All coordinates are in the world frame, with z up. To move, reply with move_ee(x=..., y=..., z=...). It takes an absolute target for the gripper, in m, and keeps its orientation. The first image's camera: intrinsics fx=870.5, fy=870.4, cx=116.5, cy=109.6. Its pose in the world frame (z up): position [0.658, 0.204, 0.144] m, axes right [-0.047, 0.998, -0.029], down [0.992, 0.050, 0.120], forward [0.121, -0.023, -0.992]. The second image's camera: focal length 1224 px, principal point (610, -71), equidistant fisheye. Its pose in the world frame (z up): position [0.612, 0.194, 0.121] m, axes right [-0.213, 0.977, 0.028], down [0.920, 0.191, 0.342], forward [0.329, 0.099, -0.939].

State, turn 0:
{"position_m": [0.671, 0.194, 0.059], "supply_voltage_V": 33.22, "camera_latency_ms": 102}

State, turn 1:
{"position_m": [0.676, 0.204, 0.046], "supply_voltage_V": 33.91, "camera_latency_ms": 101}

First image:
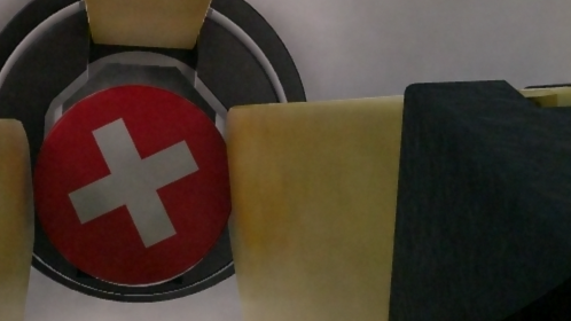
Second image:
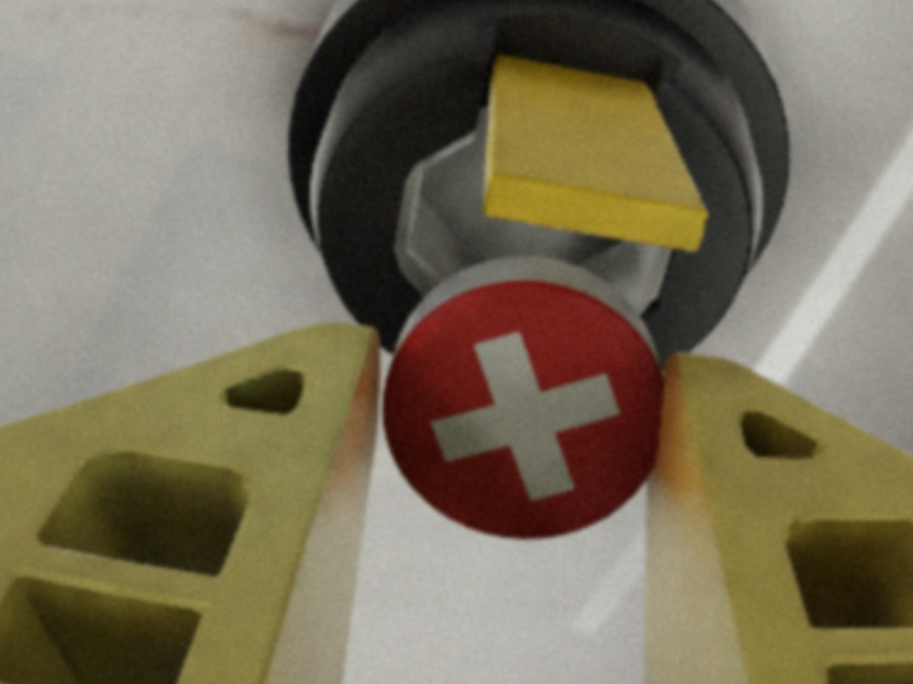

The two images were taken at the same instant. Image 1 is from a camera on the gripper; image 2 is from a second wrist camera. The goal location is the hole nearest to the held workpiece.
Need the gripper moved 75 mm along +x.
move_ee(x=0.751, y=0.204, z=0.046)

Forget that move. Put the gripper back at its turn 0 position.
move_ee(x=0.671, y=0.194, z=0.059)
